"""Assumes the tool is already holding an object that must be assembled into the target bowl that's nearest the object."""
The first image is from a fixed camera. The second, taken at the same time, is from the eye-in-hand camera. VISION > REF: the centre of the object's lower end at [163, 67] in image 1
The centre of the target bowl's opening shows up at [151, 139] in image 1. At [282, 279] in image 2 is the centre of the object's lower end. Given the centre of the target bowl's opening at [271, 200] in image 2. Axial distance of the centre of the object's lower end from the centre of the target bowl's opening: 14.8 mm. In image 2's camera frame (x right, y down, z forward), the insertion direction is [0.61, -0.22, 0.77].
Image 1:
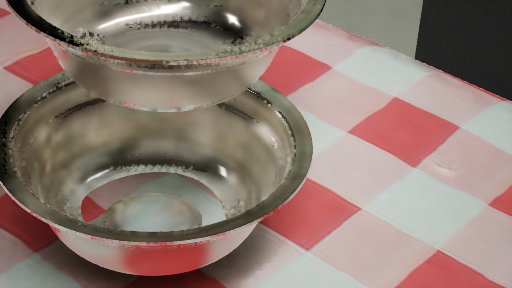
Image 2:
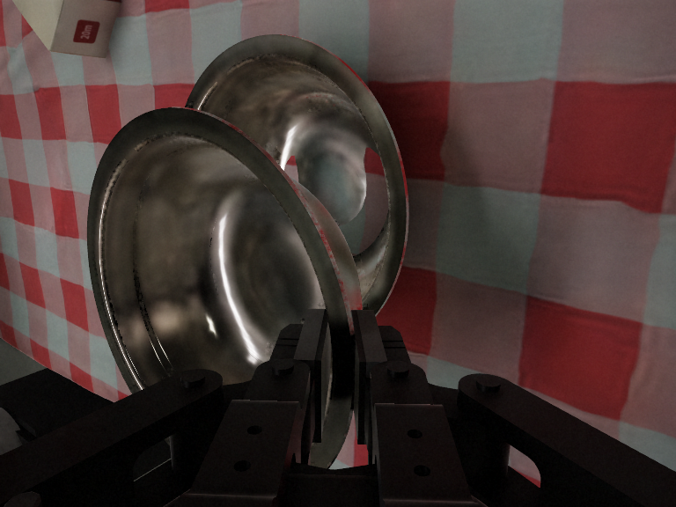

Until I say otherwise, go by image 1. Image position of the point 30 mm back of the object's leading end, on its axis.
[165, 6]
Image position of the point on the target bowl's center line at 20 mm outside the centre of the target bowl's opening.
[151, 99]
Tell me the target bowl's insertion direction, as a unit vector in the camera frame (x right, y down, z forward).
[-0.05, 0.81, 0.58]
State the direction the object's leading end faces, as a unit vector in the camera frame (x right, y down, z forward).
[-0.06, 0.82, 0.58]
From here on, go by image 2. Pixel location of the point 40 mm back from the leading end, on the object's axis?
[202, 310]
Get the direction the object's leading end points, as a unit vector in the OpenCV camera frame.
[0.61, -0.23, 0.76]
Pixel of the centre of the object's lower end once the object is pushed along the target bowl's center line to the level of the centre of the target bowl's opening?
[307, 270]
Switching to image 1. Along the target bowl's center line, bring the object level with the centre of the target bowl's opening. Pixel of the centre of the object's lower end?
[163, 95]
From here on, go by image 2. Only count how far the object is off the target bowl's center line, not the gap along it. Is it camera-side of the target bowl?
Yes.
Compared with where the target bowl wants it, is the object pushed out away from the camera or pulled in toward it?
Pulled in
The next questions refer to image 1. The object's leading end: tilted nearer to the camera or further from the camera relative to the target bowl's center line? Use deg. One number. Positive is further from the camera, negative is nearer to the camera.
-0.3
